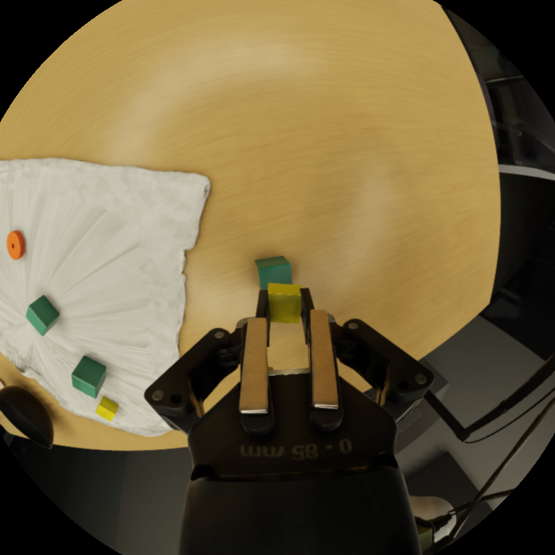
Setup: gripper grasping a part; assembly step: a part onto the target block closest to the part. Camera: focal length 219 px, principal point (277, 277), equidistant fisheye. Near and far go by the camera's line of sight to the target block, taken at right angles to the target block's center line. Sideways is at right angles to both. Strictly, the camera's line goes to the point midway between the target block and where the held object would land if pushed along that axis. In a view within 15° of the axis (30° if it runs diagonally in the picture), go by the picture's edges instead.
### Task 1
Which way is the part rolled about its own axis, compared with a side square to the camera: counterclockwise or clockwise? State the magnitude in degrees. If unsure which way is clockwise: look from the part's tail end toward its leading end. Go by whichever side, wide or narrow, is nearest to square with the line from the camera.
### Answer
clockwise, 10.7 degrees
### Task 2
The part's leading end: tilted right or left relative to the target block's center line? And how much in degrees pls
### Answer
right, 12.7 degrees
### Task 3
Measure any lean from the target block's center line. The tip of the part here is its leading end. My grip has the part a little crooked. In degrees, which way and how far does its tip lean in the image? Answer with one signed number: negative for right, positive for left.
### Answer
-12.7°
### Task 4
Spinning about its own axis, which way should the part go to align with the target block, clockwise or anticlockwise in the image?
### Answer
It should go anticlockwise.
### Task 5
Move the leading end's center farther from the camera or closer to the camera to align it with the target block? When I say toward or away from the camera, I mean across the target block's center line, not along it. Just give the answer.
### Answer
closer
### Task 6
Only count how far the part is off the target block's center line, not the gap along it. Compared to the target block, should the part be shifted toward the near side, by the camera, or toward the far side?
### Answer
Toward the near side, 4.0 mm.
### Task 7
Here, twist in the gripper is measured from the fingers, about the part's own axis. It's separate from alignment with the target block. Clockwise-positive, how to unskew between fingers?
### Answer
-9.6°
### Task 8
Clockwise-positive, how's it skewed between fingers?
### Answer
+9.6°
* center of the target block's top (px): (276, 280)
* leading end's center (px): (283, 298)
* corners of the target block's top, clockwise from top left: (257, 268), (291, 263), (293, 291), (261, 297)
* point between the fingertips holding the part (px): (284, 300)
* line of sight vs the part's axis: 33.5 degrees
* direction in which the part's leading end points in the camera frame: [-0.03, -0.47, 0.88]
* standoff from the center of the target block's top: 26.8 mm
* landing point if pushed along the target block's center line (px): (276, 285)
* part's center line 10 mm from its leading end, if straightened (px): (286, 303)
